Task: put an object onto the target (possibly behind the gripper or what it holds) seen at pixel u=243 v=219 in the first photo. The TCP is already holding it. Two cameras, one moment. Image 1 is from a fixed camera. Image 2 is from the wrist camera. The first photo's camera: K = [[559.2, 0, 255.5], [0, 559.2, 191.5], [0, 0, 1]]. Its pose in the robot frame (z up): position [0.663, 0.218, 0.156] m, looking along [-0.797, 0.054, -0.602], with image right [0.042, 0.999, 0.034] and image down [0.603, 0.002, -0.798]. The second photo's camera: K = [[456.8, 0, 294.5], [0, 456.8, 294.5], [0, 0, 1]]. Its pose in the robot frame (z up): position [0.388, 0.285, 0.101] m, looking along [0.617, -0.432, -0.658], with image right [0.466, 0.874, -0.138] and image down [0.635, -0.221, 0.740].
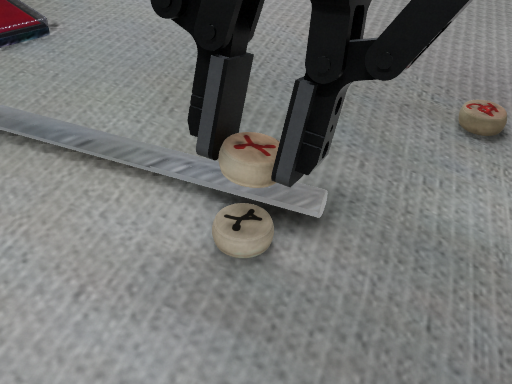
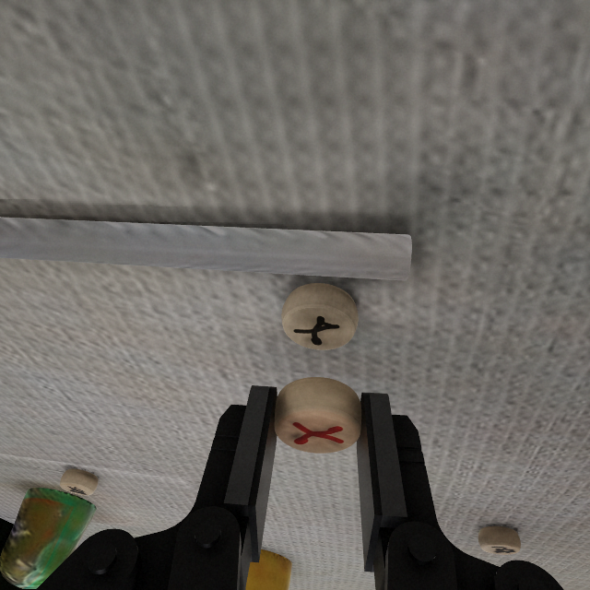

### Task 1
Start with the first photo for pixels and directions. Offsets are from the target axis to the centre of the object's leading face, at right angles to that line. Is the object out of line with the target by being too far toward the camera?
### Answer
Yes
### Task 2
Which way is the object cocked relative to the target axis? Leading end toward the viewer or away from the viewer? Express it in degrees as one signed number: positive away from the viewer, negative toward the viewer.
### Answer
-3
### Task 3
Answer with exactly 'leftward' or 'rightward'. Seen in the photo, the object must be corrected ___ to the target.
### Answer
leftward
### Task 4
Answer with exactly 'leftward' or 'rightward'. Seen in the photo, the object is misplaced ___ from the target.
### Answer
rightward
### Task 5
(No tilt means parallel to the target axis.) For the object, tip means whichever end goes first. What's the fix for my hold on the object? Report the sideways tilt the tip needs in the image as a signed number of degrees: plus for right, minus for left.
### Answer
5°
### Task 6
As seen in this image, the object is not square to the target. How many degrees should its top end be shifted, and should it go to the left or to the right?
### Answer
5 degrees, to the left
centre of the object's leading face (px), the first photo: (251, 171)
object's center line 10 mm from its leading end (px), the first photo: (254, 148)
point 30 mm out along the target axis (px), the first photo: (244, 157)
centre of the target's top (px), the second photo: (317, 330)
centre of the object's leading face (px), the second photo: (318, 399)
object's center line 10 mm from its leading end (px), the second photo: (317, 430)
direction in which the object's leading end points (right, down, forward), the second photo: [0.07, -0.69, 0.72]
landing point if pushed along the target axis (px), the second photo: (326, 332)
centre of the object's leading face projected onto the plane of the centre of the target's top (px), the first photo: (249, 221)
